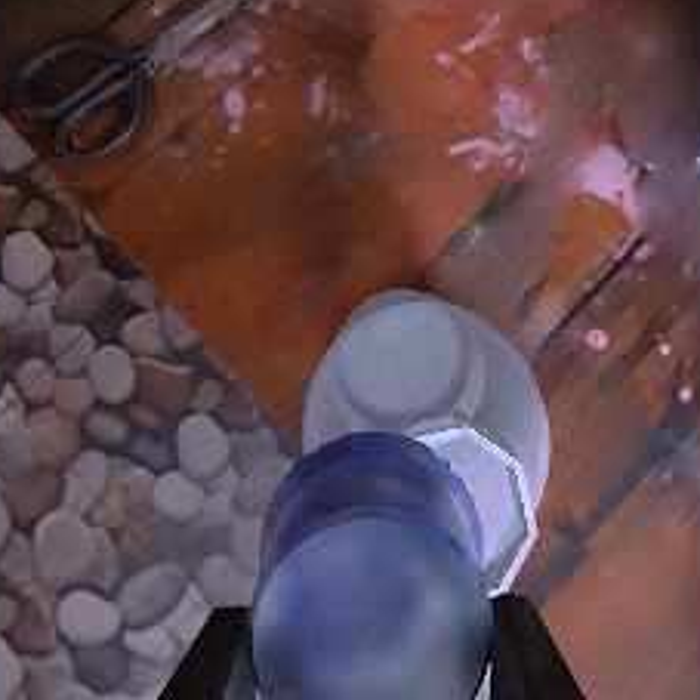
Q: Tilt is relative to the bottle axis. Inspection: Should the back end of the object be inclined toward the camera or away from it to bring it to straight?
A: The back end should be inclined 9° toward the camera.

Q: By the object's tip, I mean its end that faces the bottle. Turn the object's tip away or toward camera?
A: away

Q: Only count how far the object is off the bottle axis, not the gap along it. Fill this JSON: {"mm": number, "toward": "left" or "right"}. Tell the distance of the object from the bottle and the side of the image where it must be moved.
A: {"mm": 12.8, "toward": "right"}
